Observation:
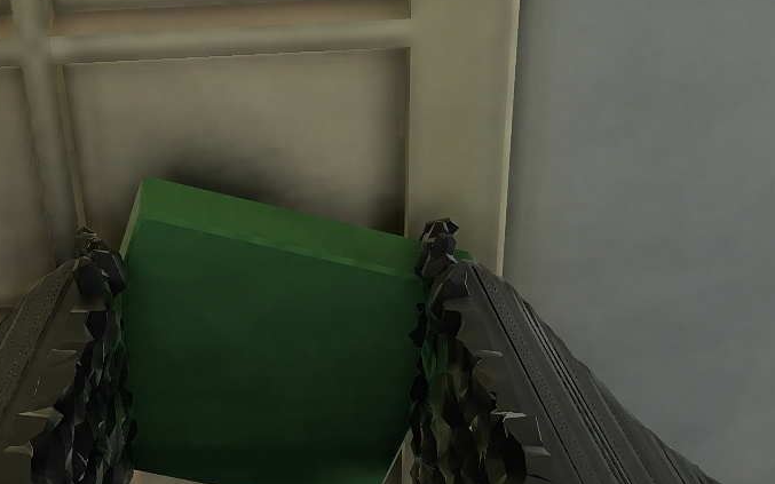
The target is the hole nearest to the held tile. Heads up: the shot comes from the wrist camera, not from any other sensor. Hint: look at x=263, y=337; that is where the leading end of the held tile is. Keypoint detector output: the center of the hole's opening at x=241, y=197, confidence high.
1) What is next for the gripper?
Roll the held tile 20° counterclockwise, as seen from its rear end. Shift the held tile 1.8 mm left and 6.1 mm closer to the camera. Then push it straight in.
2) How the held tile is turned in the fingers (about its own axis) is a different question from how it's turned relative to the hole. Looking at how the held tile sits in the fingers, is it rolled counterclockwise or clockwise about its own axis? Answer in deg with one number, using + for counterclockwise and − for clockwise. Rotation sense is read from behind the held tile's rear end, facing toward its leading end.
-16
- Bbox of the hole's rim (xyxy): [49, 45, 411, 329]
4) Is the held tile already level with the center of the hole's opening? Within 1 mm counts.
No
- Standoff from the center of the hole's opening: 10.2 mm
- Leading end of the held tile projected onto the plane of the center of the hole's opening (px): x=263, y=255
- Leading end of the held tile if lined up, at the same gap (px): x=240, y=277
